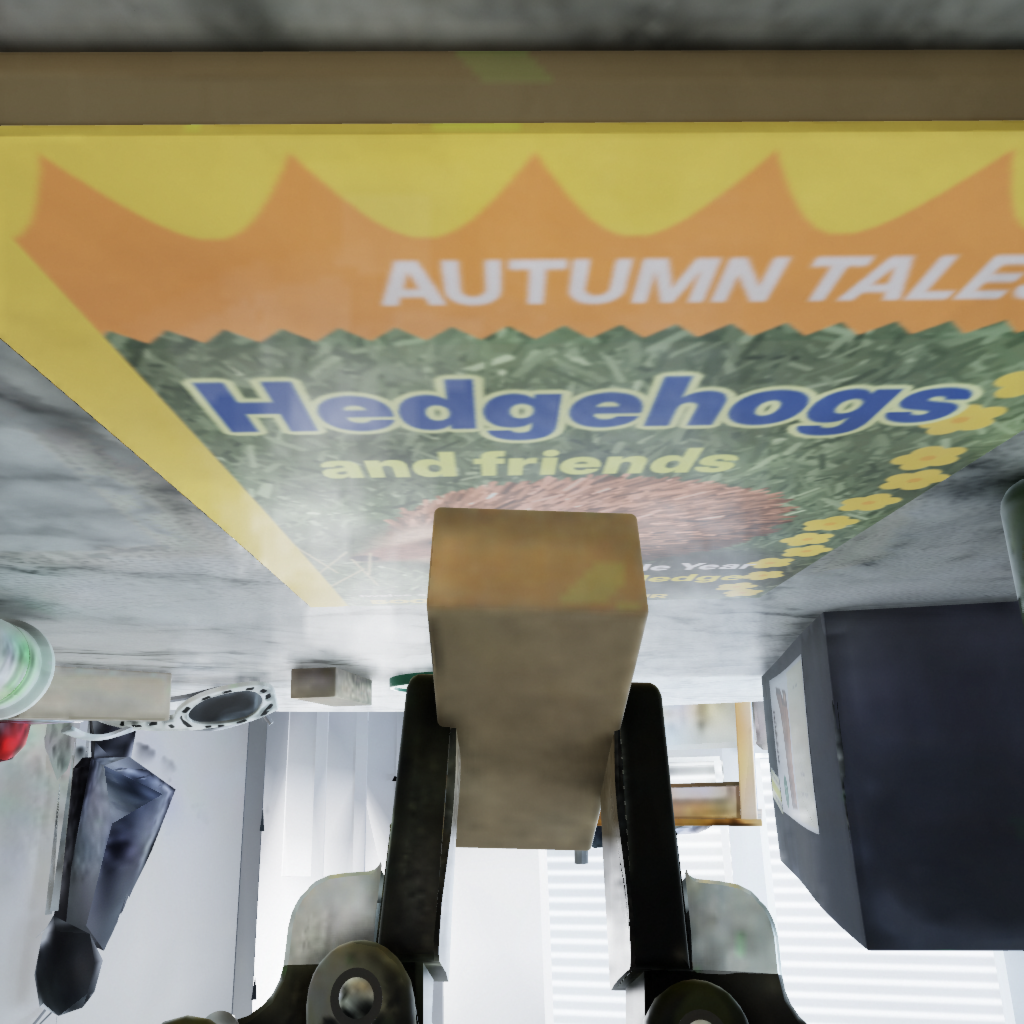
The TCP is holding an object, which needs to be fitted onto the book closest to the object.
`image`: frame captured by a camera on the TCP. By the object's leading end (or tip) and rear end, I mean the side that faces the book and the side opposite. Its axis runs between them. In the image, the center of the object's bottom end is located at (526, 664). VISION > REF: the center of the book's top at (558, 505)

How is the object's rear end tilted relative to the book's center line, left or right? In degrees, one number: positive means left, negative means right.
1

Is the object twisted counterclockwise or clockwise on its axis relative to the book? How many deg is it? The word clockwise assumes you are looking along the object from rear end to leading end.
0°

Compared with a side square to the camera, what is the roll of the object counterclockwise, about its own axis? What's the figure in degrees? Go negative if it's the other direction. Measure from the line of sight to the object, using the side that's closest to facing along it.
-2

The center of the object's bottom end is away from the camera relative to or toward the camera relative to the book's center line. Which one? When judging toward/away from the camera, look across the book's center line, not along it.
Toward

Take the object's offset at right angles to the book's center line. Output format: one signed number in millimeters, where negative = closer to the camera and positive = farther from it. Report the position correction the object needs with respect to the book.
14

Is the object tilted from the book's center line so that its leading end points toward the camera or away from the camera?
Away
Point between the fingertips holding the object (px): (530, 702)
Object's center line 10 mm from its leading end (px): (526, 722)
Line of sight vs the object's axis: 59°
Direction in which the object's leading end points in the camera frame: [0.01, -0.75, 0.66]
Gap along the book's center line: 30 mm
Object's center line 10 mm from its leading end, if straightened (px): (528, 730)
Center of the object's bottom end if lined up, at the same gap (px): (565, 672)
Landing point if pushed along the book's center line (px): (520, 482)
